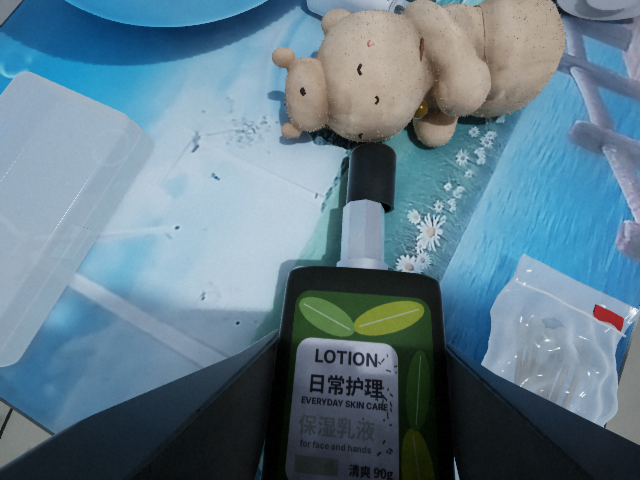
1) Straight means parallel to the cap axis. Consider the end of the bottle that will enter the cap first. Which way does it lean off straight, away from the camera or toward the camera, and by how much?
Away from the camera, 8°
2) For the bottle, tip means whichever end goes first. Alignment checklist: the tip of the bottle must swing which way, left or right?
right
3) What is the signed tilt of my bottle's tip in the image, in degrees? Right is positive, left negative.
-2°
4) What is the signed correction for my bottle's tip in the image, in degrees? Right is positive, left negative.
2°
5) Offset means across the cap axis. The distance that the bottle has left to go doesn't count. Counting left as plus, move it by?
-2.6 mm
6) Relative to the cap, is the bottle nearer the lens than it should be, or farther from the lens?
Nearer
